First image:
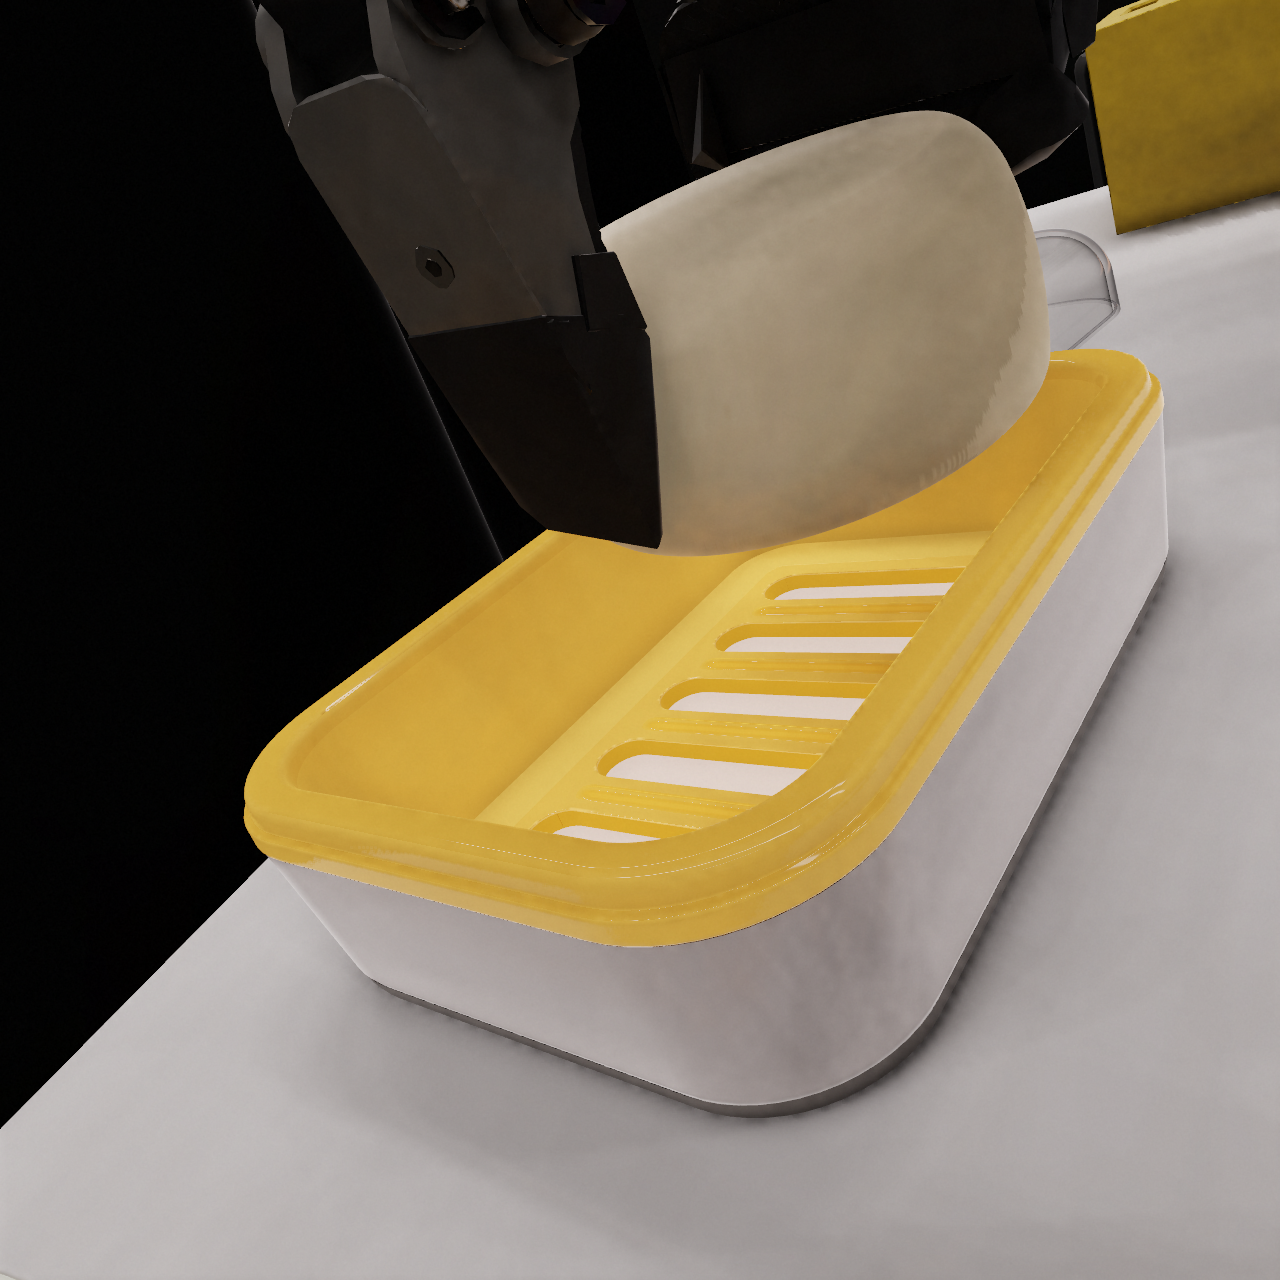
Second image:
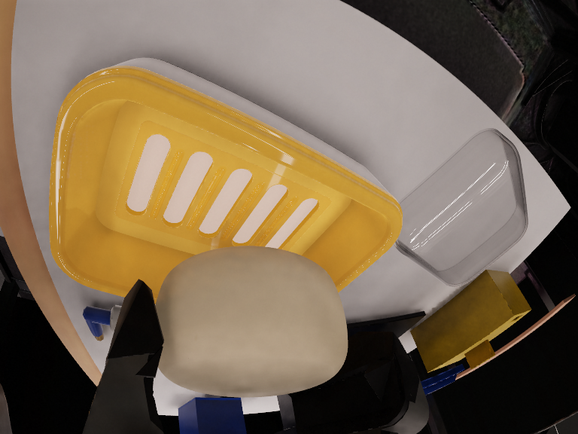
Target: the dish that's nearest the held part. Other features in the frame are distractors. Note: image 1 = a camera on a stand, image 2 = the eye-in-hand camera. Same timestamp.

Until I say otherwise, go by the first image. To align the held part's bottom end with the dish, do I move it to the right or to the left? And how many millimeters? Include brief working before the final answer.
Leading end at (806, 436), dish at (716, 544)
Gap along the axis ≈ 9.0 mm
Pushed straight in, it lands at (824, 494)
Its miss has a component of 118.6 px to the right
Scale that way ≈ 7.12 px/mm
Offset = 118.6 / 7.12 = 16.7 mm
=> 16.7 mm left

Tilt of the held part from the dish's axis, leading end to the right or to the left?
Right

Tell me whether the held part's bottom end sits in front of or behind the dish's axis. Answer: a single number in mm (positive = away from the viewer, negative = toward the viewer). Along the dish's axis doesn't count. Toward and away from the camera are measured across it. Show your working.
The first image: leading end at (806, 436), dish at (716, 544)
The second image: leading end at (248, 298), dish at (225, 255)
Let g be the gap along the axis, d the offset away from the first image's camera, and s the offset to the right in the first image
s ≈ 16.7 mm
In the first image it looks 9.8 mm out along the axis: 0.94 g + 0.34 d - 0.02 s = 9.8
In the second image it looks 7.5 mm across the axis (right is positive): 0.99 d + 0.16 s = 7.5
Solving: g = 9.0 mm, d = 4.9 mm
=> 4.9

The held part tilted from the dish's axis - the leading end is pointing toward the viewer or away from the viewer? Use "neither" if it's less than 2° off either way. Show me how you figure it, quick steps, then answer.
If it were straight, the held part would be seen about 74° from end-on
It's seen about 68° from end-on
Its rear end leans 74 - 68 = 6° toward the viewer, so its leading end points away from the viewer
=> Away
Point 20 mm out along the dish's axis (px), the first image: (668, 412)
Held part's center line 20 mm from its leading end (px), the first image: (760, 300)
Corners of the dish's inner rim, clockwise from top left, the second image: (80, 81), (406, 226), (293, 322), (61, 274)
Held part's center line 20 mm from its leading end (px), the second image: (249, 346)
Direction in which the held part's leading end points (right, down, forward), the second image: [-0.10, -0.67, 0.73]
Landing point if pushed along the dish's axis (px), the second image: (245, 279)

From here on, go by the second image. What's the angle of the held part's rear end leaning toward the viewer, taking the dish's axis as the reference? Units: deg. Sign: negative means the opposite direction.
1

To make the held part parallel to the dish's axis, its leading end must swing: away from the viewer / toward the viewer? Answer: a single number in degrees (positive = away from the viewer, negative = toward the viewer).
-1
